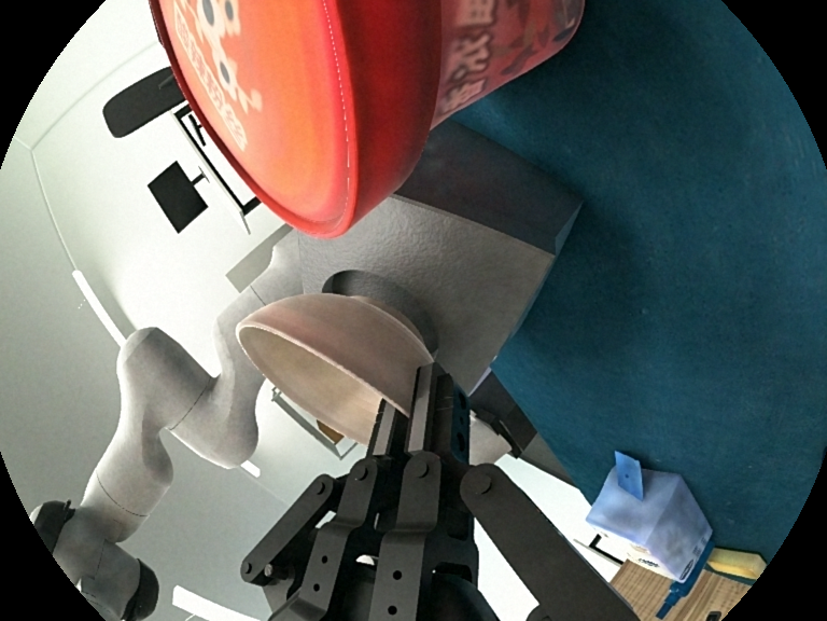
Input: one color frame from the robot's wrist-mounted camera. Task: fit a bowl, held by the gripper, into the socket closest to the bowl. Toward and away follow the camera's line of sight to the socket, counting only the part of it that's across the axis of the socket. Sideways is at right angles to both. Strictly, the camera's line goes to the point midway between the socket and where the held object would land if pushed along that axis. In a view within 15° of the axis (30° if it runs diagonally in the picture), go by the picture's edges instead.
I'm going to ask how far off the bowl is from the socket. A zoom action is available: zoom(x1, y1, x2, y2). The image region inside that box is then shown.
zoom(280, 190, 510, 420)
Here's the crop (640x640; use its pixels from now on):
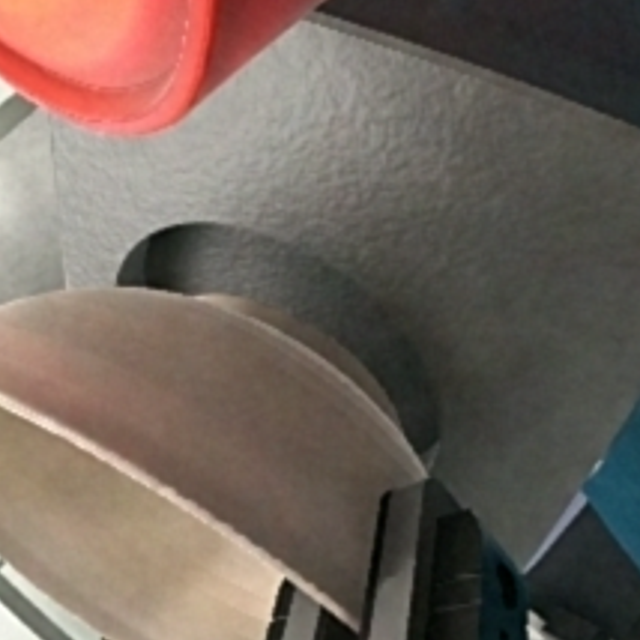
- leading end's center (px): x=282, y=395
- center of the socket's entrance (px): x=268, y=381
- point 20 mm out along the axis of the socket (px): x=224, y=447
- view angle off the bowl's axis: 61 degrees
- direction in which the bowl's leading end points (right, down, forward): [0.42, -0.69, 0.59]
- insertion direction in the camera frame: [0.37, -0.64, 0.67]
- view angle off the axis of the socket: 54 degrees
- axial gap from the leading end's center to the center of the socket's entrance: 4.9 mm
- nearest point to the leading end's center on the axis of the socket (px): x=258, y=396
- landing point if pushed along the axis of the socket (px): x=292, y=379
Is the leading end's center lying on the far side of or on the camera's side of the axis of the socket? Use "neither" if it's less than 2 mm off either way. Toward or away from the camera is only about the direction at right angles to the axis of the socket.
camera's side
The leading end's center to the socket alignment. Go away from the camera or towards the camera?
away
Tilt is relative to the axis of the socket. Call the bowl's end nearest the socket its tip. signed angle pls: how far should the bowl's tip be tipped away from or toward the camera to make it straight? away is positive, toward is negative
+6°
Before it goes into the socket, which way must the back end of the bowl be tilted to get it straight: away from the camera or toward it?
The back end must be tilted 6° toward the camera.
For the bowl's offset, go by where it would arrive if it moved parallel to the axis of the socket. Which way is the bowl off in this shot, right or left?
It's off to the right.
